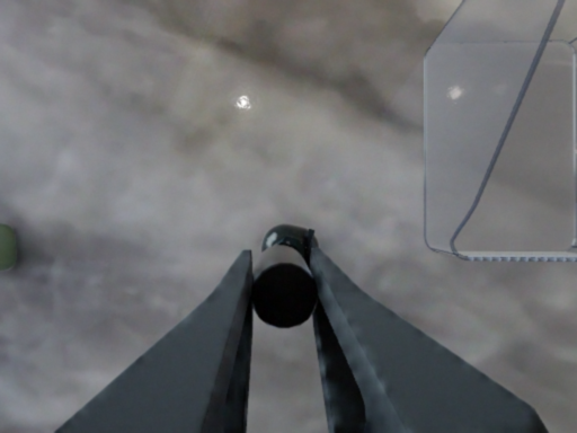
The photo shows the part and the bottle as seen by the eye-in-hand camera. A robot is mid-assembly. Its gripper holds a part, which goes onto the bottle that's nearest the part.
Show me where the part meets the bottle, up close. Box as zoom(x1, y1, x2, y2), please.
zoom(210, 190, 330, 310)
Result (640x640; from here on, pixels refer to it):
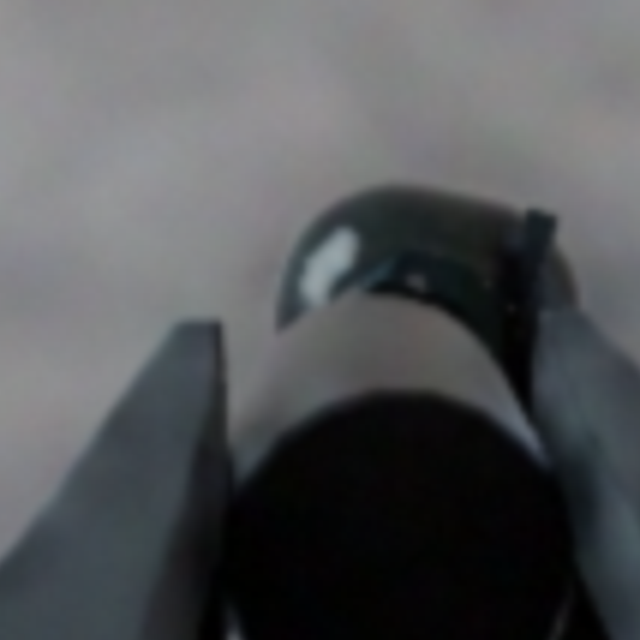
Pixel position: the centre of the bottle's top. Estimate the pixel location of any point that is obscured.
(396, 384)
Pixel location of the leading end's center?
(374, 430)
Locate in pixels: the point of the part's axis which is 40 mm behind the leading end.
(396, 550)
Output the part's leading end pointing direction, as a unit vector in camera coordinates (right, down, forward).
[-0.05, -0.01, 1.00]
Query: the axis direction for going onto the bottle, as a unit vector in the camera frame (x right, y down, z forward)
[0.05, 0.00, 1.00]
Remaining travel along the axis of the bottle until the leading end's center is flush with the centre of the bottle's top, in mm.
Can't tell exactly when looking along the axis: about 0 to 13 mm. A look from the side would settle it.
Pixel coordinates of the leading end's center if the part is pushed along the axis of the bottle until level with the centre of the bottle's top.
(378, 423)
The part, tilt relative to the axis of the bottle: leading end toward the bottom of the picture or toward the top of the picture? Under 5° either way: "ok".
ok
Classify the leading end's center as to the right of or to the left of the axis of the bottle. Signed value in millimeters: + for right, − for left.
-1.4
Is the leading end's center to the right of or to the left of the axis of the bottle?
Left
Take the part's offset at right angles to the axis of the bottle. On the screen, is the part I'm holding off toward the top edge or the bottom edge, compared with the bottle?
bottom
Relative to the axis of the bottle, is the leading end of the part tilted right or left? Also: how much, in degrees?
Left, 6°
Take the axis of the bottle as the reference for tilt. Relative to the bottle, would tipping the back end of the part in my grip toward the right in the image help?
No
